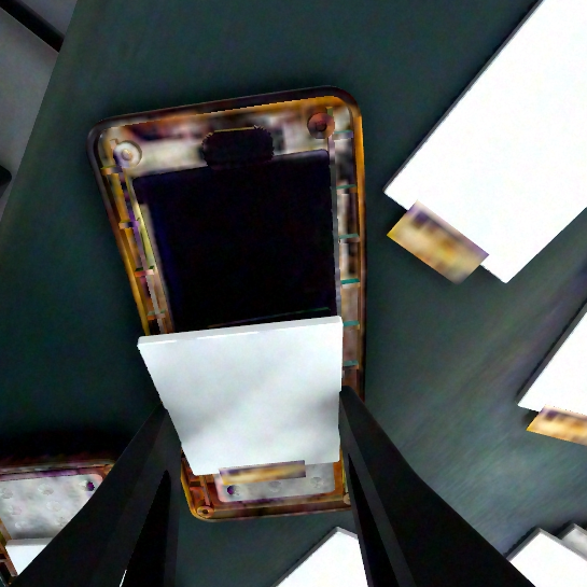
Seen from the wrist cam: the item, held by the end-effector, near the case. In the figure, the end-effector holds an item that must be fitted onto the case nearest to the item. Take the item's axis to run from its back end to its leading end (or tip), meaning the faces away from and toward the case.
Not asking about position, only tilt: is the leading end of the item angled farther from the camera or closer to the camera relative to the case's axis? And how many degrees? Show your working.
If it were straight, the item would be seen about 42° from end-on
It's seen about 57° from end-on
Its back end leans 57 - 42 = 15° farther from the camera, so its leading end points closer to the camera
Final answer: Closer, 15°
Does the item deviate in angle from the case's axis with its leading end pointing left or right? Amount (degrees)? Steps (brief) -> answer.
Leading end at (254, 404)
10 mm back along its center line: (256, 442)
If it were straight, that would be at (255, 435)
The difference has a component of 1.1 px right
At about 4.42 px/mm, that's 1.1 / 4.42 = 0.2 mm
Its back end leans asin(0.2 / 10) = 1° that way, so its leading end points left
Final answer: Left, 1°
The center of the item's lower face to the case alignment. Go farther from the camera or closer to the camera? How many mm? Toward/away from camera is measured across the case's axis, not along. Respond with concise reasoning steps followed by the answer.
Leading end at (254, 404), case at (258, 359)
Gap along the axis ≈ 8.7 mm
Pushed straight on, it lands at (254, 381)
Its miss has a component of 22.3 px farther from the camera
Scale that way ≈ 3.11 px/mm
Offset = 22.3 / 3.11 = 7.2 mm
Final answer: Closer, 7.2 mm
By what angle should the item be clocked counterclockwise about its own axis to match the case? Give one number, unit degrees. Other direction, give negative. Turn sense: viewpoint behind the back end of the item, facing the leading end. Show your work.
Across its leading end, its midline runs from (170, 413) to (339, 396)
Matched to the case, that would run from (171, 413) to (339, 395)
So it's rolled about 1° clockwise
Final answer: 1
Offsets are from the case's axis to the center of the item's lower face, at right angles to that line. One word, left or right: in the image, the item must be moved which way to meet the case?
right
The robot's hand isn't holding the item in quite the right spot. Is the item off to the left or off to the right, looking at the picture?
It's off to the left.
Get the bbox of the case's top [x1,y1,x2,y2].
[74, 80, 371, 526]
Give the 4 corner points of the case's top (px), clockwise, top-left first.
(74, 118), (364, 80), (371, 508), (193, 526)
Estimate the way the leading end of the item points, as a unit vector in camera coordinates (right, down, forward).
[-0.05, -0.67, 0.74]
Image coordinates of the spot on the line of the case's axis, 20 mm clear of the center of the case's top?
(260, 415)
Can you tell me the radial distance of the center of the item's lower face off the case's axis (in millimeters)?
7.3 mm
